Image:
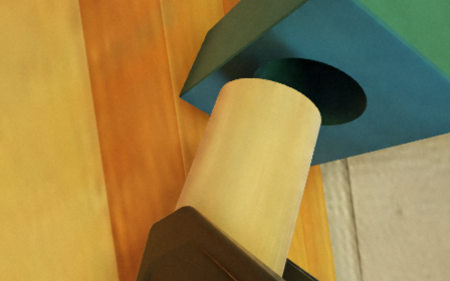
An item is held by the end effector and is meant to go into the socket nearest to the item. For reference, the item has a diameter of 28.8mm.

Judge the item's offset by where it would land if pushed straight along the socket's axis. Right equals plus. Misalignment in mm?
-9 mm
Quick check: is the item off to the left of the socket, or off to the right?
It's off to the left.
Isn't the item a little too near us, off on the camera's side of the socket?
Yes
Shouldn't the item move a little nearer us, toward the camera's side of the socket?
No
